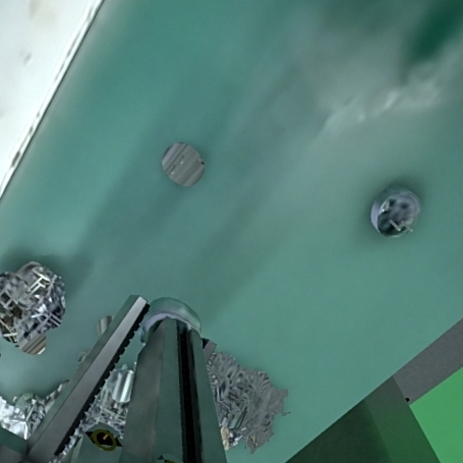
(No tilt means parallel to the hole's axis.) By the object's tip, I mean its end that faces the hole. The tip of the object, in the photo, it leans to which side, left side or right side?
left

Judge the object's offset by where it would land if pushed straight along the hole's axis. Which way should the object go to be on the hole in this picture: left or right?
left
